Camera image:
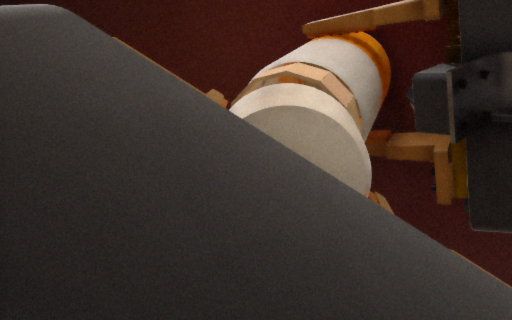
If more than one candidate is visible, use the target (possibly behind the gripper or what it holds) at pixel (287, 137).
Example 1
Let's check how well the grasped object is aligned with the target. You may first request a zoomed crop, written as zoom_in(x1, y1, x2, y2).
zoom_in(110, 0, 400, 290)
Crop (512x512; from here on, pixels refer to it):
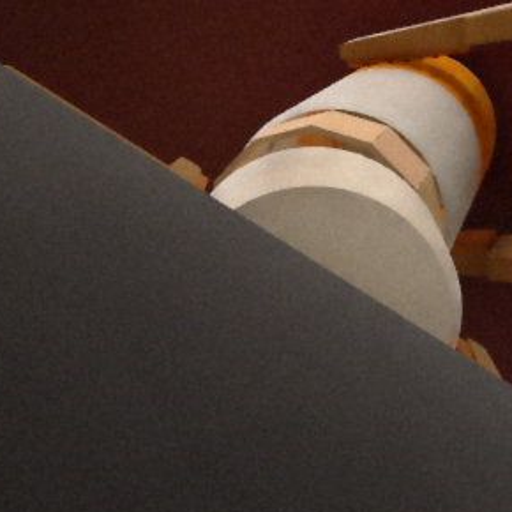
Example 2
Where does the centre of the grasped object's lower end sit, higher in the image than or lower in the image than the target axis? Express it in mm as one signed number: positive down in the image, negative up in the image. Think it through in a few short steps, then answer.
Leading end at x=312, y=278, target at x=313, y=242
Gap along the axis ≈ 10.8 mm
Pushed straight on, it lands at x=326, y=261
Its miss has a component of 17.0 px down in the image
Scale that way ≈ 4.67 px/mm
Offset = 17.0 / 4.67 = 3.6 mm
Final answer: 3.6
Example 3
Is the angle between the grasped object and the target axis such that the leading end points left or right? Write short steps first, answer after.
Leading end at x=312, y=278
10 mm back along its center line: x=312, y=295
If it were straight, that would be at x=298, y=295
The difference has a component of 13.7 px right
At about 5.27 px/mm, that's 13.7 / 5.27 = 2.6 mm
Its tail end leans asin(2.6 / 10) = 15° that way, so its leading end points left
Final answer: left
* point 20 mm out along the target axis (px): x=284, y=273
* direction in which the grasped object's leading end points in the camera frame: [0.06, -0.33, 0.94]
